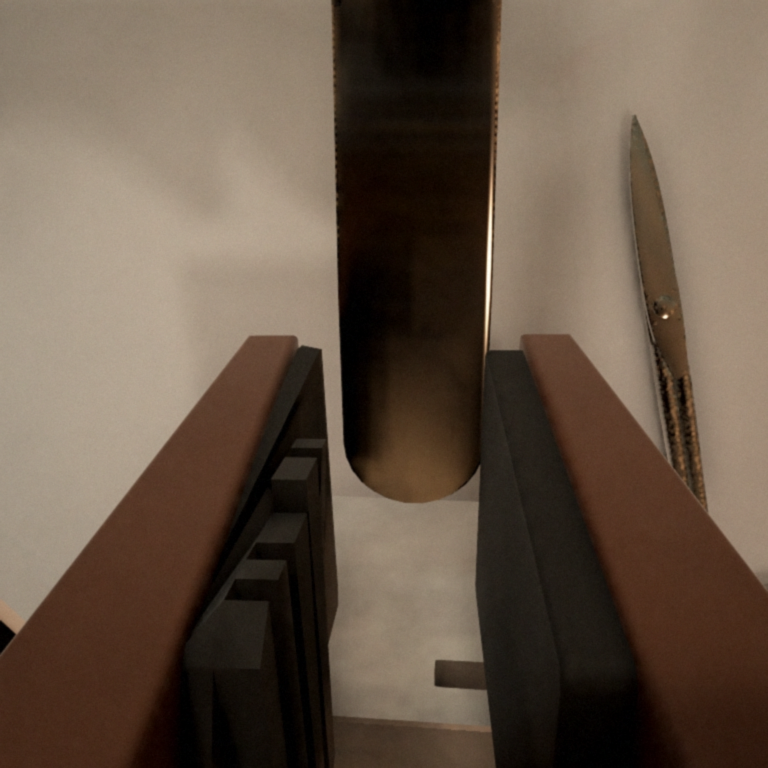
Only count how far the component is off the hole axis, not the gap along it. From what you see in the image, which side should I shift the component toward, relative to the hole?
The right

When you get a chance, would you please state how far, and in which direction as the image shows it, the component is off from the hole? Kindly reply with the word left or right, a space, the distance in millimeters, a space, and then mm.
left 9.4 mm

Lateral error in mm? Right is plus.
-9.4 mm

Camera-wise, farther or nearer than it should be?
Farther

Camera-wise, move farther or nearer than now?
Nearer

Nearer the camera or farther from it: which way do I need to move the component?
Nearer the camera.

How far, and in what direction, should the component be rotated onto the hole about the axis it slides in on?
2 degrees clockwise
